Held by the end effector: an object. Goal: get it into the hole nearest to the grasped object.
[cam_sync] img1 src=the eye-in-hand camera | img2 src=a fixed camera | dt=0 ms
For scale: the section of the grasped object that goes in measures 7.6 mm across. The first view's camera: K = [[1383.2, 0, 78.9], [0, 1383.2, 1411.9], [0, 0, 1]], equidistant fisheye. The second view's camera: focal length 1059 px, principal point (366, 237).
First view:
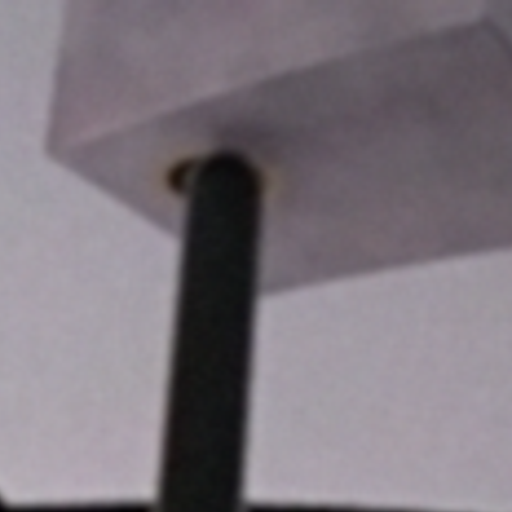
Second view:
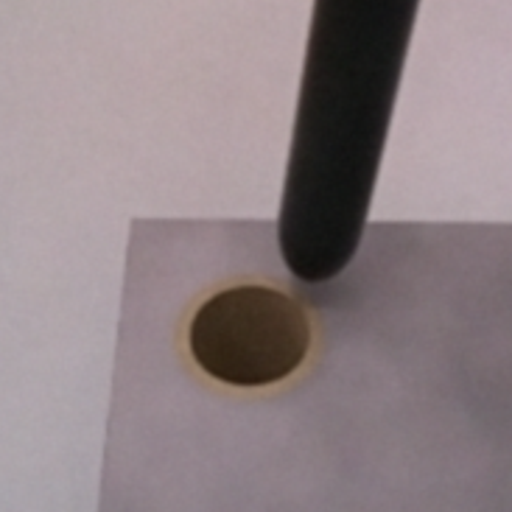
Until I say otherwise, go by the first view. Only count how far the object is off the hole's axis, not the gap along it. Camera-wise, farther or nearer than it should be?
Nearer
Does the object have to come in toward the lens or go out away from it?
out
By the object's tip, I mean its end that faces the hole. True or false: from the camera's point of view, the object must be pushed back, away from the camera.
True
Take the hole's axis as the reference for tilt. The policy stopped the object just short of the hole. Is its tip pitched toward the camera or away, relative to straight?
Its tip is pitched away from the camera.
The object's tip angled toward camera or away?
away
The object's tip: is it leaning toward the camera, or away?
away
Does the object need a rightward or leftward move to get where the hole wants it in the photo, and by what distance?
Leftward, 0.8 mm
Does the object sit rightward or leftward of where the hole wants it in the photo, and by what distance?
Rightward, 0.8 mm
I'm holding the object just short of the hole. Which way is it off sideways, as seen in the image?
Right.
